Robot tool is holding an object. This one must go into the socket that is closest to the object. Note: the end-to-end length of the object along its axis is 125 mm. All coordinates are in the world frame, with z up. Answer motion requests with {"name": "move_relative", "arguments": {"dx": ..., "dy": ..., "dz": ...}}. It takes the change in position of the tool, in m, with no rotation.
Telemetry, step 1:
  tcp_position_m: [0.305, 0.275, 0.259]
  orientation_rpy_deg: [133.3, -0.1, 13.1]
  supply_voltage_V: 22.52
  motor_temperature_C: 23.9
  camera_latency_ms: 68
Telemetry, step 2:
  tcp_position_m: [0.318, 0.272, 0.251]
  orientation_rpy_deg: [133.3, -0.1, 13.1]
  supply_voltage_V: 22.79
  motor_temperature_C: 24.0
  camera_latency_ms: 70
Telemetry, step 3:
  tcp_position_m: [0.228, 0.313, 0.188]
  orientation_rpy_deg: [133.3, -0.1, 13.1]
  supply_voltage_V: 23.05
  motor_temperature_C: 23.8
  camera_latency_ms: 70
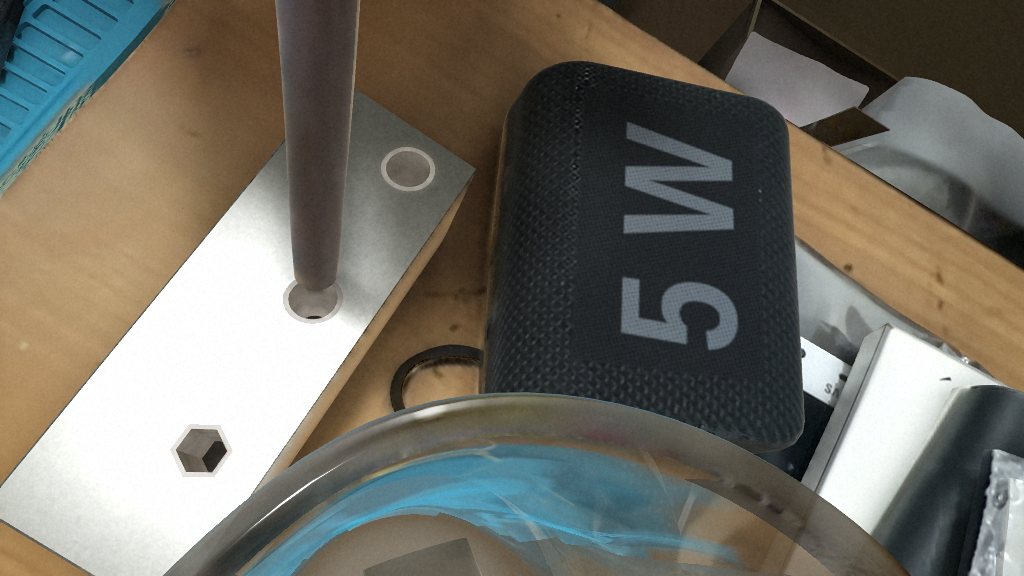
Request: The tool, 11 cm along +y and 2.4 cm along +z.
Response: {"name": "move_relative", "arguments": {"dx": 0.000, "dy": 0.110, "dz": 0.024}}
